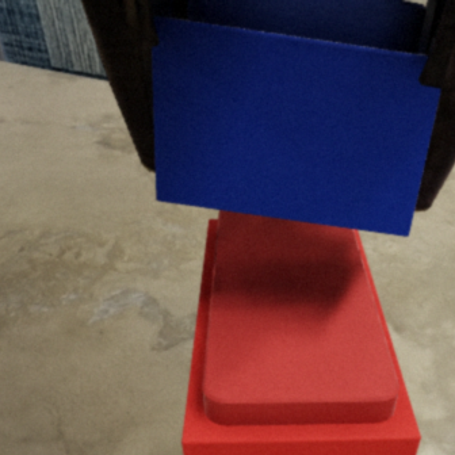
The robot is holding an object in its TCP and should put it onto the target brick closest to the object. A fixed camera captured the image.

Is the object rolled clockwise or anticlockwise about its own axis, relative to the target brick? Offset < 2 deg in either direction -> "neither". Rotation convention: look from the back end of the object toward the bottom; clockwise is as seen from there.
Clockwise
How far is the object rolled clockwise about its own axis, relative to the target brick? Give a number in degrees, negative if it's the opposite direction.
9
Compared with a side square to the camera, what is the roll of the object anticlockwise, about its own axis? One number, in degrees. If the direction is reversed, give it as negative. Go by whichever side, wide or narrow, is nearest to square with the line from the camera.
-4
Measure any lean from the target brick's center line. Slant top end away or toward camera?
toward
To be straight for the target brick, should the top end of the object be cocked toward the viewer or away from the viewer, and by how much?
Toward the viewer, 10°
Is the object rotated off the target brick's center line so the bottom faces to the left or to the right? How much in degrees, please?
Left, 4 deg
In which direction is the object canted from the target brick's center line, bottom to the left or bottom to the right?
Left
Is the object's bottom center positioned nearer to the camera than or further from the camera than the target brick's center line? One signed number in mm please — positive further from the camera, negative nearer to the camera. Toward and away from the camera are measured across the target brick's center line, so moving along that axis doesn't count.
-0.3
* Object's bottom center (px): [294, 190]
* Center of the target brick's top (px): [291, 279]
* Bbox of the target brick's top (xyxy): [198, 202, 405, 402]
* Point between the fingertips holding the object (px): [296, 163]
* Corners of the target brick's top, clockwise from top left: [218, 202], [348, 205], [405, 399], [198, 402]
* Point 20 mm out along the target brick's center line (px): [296, 159]
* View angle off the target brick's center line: 59 deg
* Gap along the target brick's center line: 15.5 mm
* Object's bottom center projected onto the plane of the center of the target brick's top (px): [291, 280]
